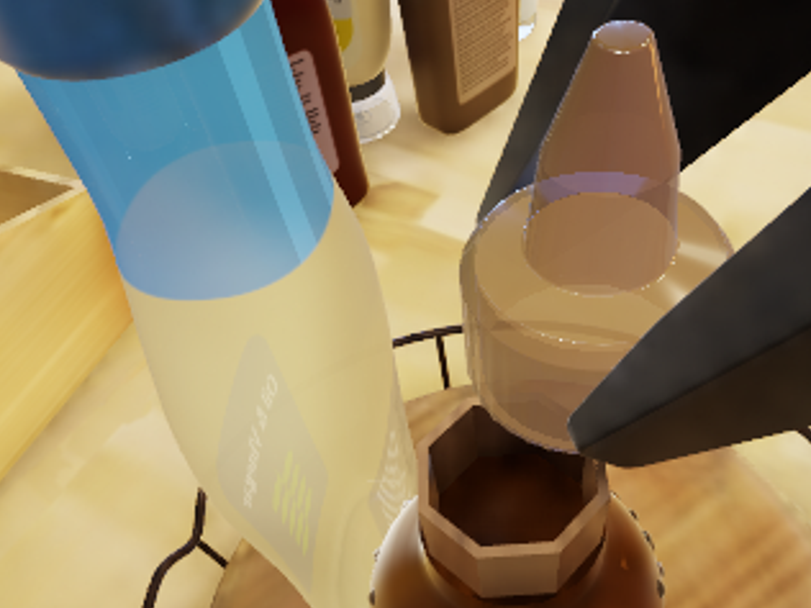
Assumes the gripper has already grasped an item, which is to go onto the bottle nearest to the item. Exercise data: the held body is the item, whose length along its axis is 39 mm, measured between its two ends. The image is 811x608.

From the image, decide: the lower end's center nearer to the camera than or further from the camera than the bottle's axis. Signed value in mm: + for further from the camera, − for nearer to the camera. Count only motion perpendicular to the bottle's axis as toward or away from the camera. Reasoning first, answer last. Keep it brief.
Lower end at (584, 357), bottle at (510, 469)
Gap along the axis ≈ 3.9 mm
Pushed straight on, it lands at (582, 376)
Its miss has a component of 95.5 px further from the camera
Scale that way ≈ 6.35 px/mm
Offset = 95.5 / 6.35 = 15.0 mm
=> +15.0
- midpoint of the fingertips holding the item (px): (554, 356)
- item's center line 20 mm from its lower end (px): (599, 228)
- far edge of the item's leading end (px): (586, 273)
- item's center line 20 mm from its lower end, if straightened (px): (599, 229)
